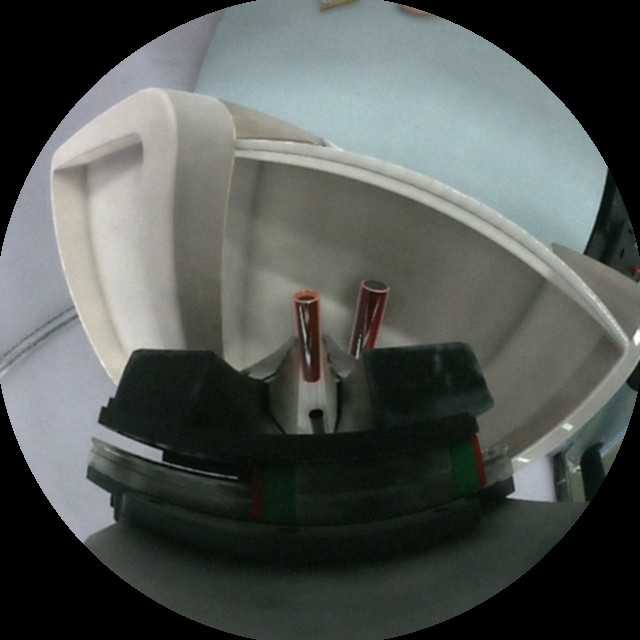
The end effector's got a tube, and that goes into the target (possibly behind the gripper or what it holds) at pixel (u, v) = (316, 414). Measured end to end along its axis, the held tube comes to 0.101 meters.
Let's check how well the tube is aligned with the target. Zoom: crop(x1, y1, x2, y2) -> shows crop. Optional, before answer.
crop(260, 330, 360, 430)
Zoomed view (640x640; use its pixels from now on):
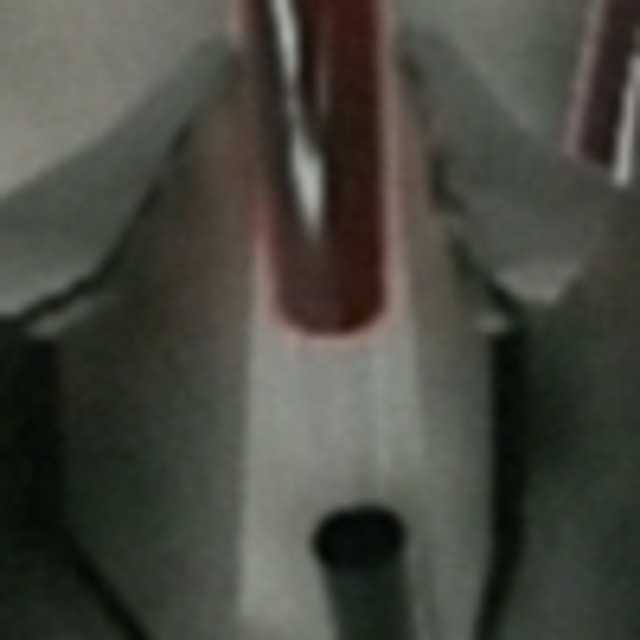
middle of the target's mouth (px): [358, 538]
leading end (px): [345, 478]
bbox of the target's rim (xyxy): [316, 506, 401, 571]
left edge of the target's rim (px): [316, 545]
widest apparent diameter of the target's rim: 85 px
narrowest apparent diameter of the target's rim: 63 px
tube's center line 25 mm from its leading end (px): [336, 358]
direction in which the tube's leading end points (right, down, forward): [0.02, 0.83, 0.56]
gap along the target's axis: 15.5 mm
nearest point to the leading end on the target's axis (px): [344, 464]
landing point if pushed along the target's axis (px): [359, 551]
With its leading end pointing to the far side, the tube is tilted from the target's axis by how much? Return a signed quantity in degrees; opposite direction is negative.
7.8
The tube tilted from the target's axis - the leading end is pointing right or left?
left
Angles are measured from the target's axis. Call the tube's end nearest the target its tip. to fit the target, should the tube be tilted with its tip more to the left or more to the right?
right
